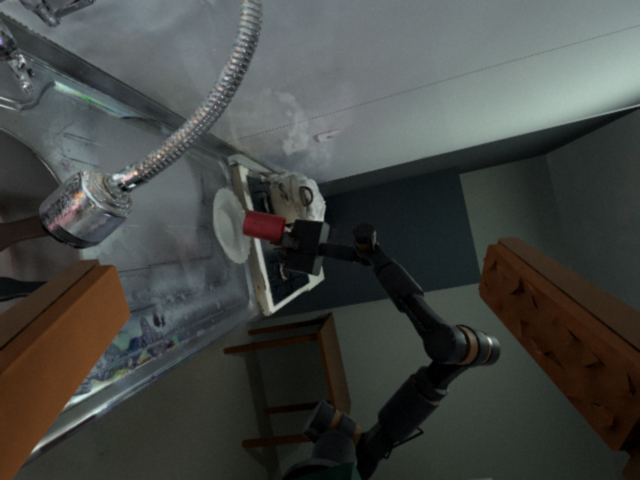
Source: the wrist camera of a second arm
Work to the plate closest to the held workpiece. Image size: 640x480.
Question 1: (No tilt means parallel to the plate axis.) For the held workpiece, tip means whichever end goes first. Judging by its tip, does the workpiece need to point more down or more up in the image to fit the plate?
down
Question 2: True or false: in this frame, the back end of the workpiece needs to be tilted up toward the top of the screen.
True
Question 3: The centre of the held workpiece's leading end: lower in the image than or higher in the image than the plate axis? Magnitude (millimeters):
Hard to tell from this view: probably between 4.0 mm higher and 9.0 mm lower. A closer look or another angle would help.
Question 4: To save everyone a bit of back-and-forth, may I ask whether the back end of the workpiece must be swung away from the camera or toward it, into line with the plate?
Toward
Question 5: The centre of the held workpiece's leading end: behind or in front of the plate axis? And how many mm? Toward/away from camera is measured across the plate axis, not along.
Can't tell exactly from this view: probably between 8.0 mm in front and 20.0 mm behind. A closer look or another angle would help.
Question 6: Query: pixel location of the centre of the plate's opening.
(233, 225)
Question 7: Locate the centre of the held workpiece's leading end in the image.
(246, 222)
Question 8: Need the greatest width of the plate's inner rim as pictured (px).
72 px
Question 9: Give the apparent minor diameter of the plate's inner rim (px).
30 px
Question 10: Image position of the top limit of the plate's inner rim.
(224, 190)
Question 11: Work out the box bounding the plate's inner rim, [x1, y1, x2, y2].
[215, 191, 249, 261]
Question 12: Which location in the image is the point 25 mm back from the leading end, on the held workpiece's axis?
(255, 224)
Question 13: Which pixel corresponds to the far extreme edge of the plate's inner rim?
(247, 222)
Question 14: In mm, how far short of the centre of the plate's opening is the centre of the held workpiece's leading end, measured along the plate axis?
Hard to tell from this far: about 0 to 61 mm. A closer look would settle it.
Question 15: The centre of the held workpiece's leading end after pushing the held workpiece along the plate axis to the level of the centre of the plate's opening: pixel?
(235, 225)
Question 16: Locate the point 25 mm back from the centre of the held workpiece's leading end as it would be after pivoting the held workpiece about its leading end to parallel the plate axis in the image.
(254, 220)
